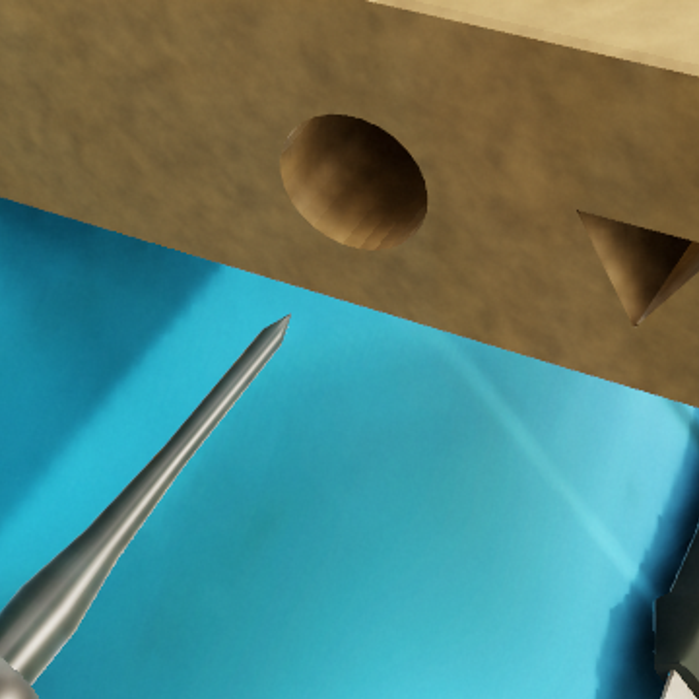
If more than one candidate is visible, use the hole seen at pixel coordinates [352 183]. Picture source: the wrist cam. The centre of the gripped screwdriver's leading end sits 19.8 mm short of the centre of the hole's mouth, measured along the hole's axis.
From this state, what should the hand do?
Tilt the gripped screwdriver's back end 10 degrees towards the camera, pivoting on its leading end. Move the gripped screwdriver 2.0 mm left and 9.2 mm away from the camera. Then guide it straight in.

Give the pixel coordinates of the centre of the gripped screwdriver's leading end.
(291, 313)

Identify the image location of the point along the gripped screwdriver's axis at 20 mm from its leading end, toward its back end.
(74, 576)

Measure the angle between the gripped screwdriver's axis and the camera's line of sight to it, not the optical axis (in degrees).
58 degrees

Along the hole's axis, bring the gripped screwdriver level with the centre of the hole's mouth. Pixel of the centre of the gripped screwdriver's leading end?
(452, 111)

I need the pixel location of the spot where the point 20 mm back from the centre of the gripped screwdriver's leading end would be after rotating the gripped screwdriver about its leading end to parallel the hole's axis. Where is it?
(100, 552)
